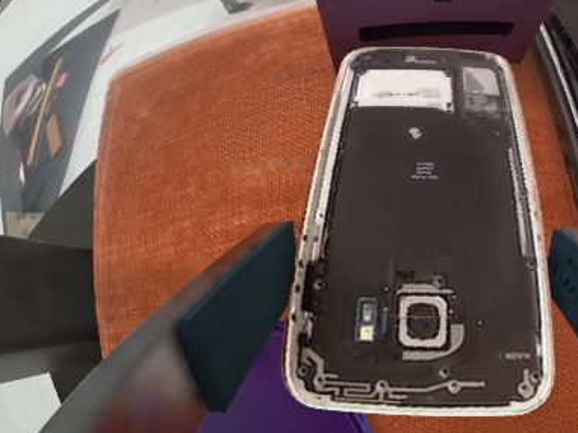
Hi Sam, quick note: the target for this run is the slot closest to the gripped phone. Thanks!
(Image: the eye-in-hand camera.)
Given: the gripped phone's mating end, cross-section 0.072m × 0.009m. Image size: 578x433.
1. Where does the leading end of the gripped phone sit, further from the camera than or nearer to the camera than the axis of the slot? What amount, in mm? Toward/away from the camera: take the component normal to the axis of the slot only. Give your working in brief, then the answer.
Leading end at [427, 54], slot at [438, 28]
Gap along the axis ≈ 16.0 mm
Pushed straight in, it lands at [421, 29]
Its miss has a component of 2.0 px nearer to the camera
Scale that way ≈ 1.34 px/mm
Offset = 2.0 / 1.34 = 1.5 mm
=> nearer, 1.5 mm
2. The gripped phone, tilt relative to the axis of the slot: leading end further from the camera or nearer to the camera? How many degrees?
further, 20°
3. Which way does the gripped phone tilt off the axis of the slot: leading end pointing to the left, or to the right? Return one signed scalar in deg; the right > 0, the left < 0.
+6
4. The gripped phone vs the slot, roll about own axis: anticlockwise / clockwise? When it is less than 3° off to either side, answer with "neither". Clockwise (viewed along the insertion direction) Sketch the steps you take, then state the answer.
Across its leading end, its midline runs from [358, 54] to [495, 60]
Matched to the slot, that would run from [358, 53] to [495, 61]
So it's rolled about 1° anticlockwise
=> neither
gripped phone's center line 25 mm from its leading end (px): [426, 87]
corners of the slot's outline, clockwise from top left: [357, 28], [515, 22], [509, 35], [359, 42]
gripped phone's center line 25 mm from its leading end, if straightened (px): [436, 99]
